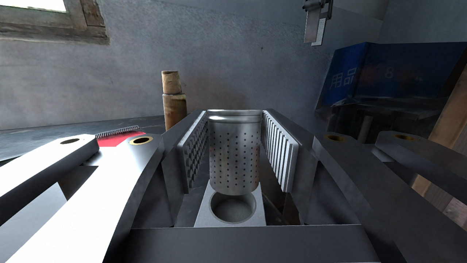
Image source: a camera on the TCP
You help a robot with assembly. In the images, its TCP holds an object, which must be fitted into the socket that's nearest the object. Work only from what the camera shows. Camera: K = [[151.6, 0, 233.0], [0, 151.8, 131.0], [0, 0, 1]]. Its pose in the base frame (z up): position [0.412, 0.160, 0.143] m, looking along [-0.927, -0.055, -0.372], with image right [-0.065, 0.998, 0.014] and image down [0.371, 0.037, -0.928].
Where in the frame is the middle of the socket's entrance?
[232, 201]
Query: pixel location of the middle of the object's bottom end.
[234, 183]
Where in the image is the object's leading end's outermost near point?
[234, 197]
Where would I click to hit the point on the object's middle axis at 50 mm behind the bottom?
[235, 115]
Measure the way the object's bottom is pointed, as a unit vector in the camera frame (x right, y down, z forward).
[-0.01, 0.99, 0.14]
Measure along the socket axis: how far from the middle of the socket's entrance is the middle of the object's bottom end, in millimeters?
37 mm
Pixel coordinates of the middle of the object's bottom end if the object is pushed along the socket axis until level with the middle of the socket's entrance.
[233, 219]
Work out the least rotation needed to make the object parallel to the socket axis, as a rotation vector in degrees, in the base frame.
[-1, 14, 0]
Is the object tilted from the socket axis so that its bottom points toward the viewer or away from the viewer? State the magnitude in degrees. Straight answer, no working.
Toward, 14 degrees
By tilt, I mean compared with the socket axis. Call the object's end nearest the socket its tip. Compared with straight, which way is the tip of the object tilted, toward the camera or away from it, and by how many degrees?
Toward the camera, 14°
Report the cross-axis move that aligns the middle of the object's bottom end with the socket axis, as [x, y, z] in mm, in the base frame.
[-17.6, -2.0, 0.0]
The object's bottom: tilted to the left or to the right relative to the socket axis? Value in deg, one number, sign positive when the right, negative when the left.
0
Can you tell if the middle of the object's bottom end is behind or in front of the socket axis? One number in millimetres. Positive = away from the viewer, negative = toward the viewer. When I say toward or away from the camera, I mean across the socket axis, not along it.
-18
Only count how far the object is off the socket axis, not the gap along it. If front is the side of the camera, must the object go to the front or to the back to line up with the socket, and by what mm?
To the back, 18 mm.
